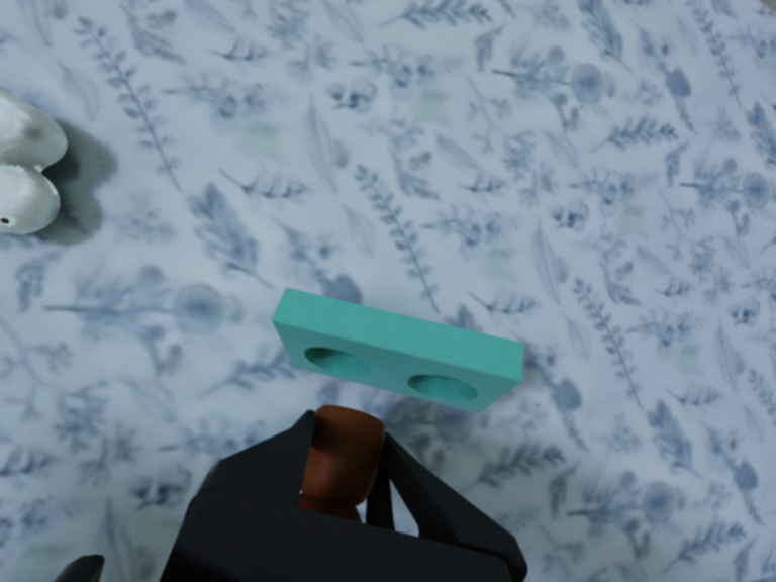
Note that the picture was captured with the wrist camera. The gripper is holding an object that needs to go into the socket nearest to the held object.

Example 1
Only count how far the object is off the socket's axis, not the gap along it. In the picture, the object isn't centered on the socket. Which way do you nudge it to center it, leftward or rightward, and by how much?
Leftward, 13.0 mm

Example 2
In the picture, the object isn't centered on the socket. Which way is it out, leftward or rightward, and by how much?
Rightward, 13.0 mm

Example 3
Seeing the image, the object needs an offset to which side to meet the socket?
The left
